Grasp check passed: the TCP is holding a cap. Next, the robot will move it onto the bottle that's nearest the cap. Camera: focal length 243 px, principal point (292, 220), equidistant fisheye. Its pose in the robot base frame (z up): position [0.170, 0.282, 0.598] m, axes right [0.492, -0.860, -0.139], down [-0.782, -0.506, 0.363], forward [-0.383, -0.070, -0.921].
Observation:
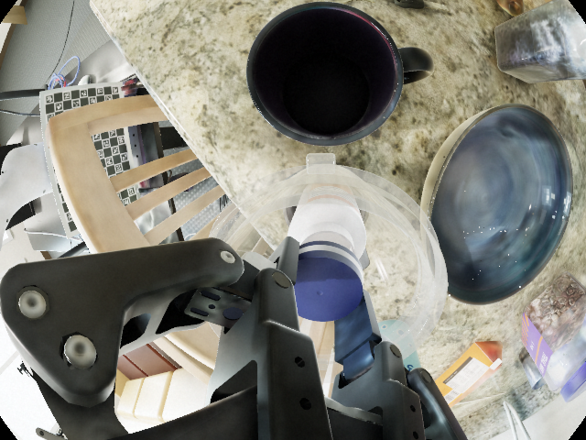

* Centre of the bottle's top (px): (326, 257)
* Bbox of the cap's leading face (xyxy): [282, 239, 362, 304]
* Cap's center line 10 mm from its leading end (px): (320, 288)
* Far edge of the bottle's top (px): (325, 280)
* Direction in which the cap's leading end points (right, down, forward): [0.18, -0.40, 0.90]
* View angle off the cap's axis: 37 degrees
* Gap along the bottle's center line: 16.1 mm
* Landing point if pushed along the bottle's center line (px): (323, 259)

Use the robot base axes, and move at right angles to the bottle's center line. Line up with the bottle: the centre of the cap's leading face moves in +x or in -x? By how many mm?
2.1 mm +x

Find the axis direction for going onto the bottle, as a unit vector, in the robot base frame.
[0.00, 0.00, -1.00]

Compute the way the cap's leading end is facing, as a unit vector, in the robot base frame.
[0.06, -0.01, -1.00]

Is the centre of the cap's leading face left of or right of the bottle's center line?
Left

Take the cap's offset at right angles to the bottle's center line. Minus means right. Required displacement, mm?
-1.7 mm

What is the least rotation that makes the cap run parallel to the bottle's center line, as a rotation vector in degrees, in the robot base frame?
[1, 3, 0]

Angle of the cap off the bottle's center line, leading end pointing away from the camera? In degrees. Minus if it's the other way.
-2
